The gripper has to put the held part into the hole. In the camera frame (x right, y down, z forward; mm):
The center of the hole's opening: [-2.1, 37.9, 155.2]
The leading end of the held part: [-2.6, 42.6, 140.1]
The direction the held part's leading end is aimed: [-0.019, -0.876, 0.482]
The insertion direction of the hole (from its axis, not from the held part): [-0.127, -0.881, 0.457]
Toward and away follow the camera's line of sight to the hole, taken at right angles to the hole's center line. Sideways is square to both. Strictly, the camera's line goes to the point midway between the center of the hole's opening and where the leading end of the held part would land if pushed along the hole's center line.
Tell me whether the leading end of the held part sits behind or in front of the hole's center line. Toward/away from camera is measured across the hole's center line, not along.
in front

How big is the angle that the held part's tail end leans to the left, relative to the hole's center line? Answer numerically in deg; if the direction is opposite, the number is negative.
+6.2

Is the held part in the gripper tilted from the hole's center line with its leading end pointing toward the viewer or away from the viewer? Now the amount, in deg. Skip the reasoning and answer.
away, 1.5 degrees

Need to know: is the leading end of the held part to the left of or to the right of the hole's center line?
left
